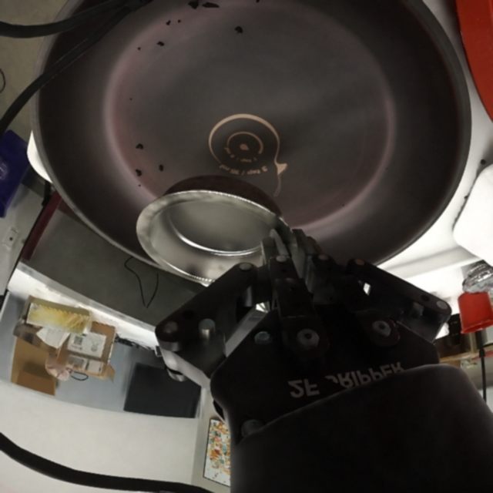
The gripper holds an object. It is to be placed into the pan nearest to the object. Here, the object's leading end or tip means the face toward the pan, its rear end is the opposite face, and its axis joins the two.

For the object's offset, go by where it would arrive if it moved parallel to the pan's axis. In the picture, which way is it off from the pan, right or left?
left

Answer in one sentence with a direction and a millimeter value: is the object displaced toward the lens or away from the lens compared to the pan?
It is displaced 13 mm away from the lens.

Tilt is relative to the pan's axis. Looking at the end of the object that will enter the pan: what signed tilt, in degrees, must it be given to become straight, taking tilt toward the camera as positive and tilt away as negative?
3°

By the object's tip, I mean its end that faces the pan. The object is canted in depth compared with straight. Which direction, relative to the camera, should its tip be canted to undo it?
Toward the camera
